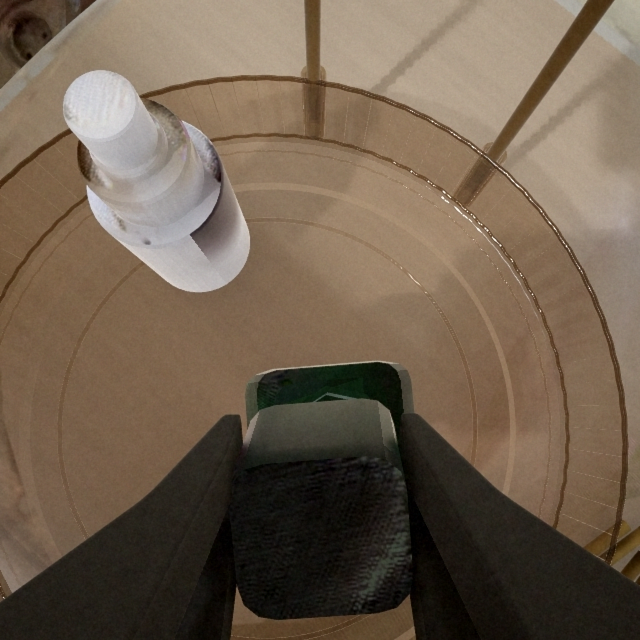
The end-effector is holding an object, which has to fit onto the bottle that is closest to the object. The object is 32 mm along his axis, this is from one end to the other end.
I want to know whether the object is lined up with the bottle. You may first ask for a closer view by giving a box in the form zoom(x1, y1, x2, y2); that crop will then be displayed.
zoom(190, 350, 450, 610)
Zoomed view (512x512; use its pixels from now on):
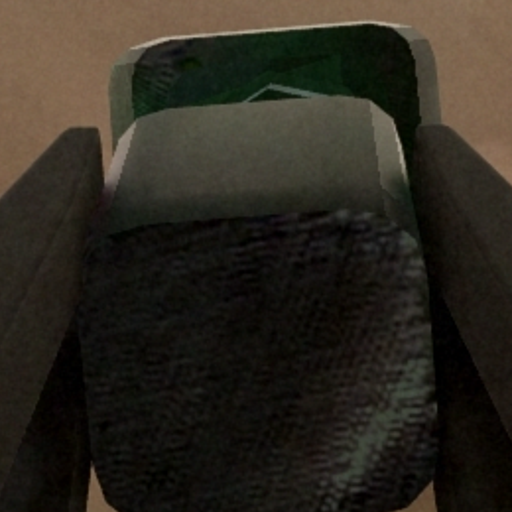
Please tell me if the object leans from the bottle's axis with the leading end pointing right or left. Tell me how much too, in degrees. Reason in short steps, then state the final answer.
Leading end at [264, 235]
30 mm back along its center line: [258, 361]
If it were straight, that would be at [267, 270]
The difference has a component of 8.8 px left
At about 12.22 px/mm, that's 8.8 / 12.22 = 0.7 mm
Its tail end leans asin(0.7 / 30) = 1° that way, so its leading end points right
=> right, 1°
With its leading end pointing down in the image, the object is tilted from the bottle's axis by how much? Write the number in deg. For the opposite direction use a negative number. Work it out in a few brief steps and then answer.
Leading end at [264, 235]
30 mm back along its center line: [258, 361]
If it were straight, that would be at [267, 270]
The difference has a component of 92.9 px down in the image
At about 12.61 px/mm, that's 92.9 / 12.61 = 7.4 mm
Its tail end leans asin(7.4 / 30) = 14° that way, so its leading end points up in the image
=> -14
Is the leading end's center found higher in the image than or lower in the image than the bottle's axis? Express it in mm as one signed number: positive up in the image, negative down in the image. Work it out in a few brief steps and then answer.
Leading end at [264, 235], bottle at [288, 176]
Gap along the axis ≈ 6.5 mm
Pushed straight on, it lands at [263, 229]
Its miss has a component of 52.6 px down in the image
Scale that way ≈ 9.18 px/mm
Offset = 52.6 / 9.18 = 5.7 mm
=> -5.7
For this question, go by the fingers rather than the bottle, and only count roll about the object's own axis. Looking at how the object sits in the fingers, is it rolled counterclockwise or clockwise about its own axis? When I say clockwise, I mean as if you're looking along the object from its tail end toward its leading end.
counterclockwise
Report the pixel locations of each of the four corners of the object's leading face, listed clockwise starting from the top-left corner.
[109, 113], [397, 90], [417, 355], [135, 375]
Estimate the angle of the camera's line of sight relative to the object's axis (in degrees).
20°
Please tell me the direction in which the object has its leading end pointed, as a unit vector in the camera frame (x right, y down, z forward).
[0.02, -0.11, 0.99]
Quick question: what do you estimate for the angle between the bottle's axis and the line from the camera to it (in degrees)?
3°
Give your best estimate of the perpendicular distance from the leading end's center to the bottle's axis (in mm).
6.3 mm
